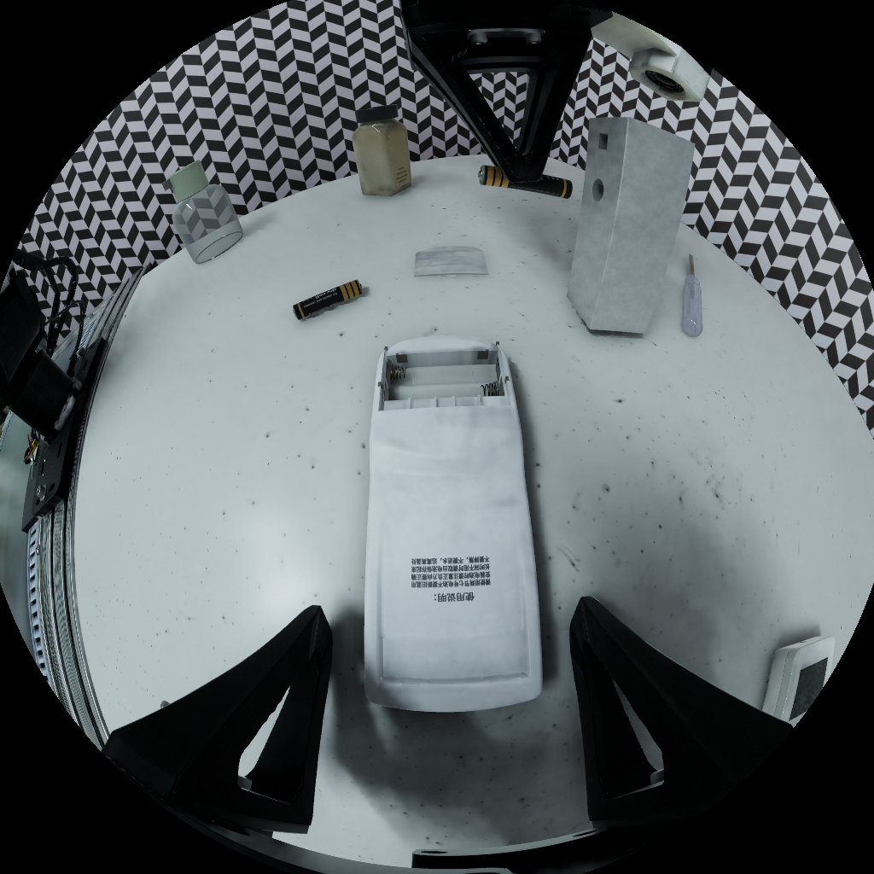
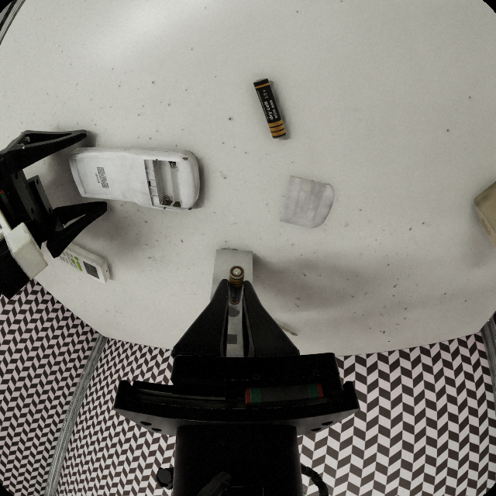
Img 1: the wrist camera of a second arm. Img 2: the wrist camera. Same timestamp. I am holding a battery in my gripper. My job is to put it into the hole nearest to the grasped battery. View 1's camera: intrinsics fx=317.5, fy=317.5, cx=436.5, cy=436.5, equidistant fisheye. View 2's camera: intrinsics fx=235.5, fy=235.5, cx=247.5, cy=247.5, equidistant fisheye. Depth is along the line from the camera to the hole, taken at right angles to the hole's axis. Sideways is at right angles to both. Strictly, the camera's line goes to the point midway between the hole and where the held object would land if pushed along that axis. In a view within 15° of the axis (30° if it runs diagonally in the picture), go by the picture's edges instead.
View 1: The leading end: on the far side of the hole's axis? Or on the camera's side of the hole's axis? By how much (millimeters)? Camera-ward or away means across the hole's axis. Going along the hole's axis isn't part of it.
Far side, 1.2 mm

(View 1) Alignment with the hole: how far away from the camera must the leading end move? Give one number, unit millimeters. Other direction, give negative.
-1.2

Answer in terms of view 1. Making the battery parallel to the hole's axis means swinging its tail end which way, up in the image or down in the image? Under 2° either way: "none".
Down

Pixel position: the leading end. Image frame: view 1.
(570, 190)

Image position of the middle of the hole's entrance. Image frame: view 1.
(597, 190)

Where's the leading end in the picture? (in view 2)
(234, 299)

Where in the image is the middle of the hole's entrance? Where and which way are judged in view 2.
(233, 310)

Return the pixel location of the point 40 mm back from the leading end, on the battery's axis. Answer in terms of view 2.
(236, 273)

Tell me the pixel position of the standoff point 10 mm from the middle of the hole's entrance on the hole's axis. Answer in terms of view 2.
(233, 305)

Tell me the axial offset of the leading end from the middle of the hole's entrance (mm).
14.1 mm

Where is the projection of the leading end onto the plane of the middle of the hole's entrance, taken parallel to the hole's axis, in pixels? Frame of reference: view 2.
(234, 308)

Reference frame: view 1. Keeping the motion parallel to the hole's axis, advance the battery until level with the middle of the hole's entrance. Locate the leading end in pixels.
(596, 194)
